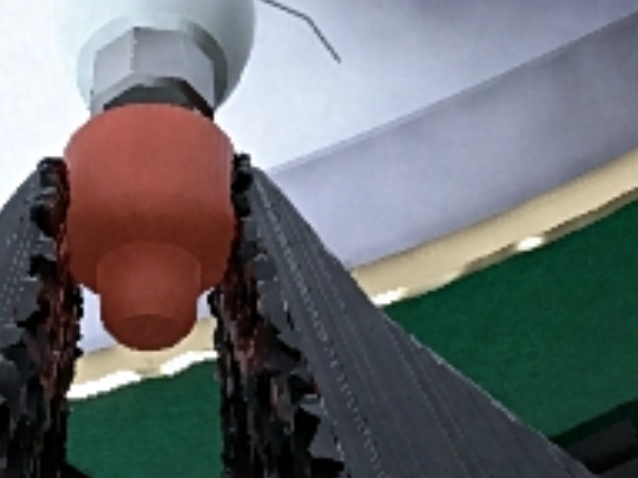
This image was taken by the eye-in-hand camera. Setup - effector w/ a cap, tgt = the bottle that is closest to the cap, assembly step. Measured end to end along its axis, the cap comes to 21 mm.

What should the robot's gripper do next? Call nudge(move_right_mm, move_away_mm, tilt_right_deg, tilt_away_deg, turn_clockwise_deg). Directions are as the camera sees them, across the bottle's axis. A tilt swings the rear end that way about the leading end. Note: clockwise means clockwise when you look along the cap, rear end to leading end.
nudge(0.1, -2.0, 0, -6, 0)
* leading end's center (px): (149, 166)
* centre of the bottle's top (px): (150, 126)
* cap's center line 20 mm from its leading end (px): (148, 324)
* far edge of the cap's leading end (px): (149, 221)
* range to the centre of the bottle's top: 10.0 cm
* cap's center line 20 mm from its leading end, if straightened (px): (148, 311)
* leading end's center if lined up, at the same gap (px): (150, 151)
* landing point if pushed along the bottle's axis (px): (149, 140)
